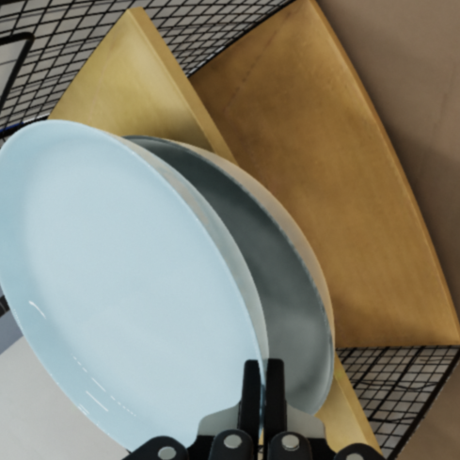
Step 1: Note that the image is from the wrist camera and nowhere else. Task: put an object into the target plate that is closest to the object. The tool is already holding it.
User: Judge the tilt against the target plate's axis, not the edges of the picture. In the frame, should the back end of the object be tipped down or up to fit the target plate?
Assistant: down
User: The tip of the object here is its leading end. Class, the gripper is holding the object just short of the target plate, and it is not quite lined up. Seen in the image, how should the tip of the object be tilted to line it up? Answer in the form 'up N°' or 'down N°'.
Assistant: up 3°
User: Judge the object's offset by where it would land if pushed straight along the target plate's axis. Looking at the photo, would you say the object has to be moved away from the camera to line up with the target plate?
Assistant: Yes
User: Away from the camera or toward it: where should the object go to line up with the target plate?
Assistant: Away from it
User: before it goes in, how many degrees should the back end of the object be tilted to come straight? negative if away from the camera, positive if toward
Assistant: -8°
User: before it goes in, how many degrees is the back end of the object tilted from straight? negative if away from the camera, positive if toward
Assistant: +8°
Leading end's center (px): (127,298)
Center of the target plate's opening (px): (179,301)
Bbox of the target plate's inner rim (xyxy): [72, 138, 329, 427]
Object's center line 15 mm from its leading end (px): (104,314)
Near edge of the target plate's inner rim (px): (282,234)
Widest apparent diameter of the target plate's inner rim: 338 px
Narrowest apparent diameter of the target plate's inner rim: 183 px
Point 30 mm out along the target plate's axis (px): (139,334)
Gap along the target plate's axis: 2.7 cm
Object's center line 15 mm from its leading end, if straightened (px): (104,317)
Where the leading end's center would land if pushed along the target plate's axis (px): (166,269)
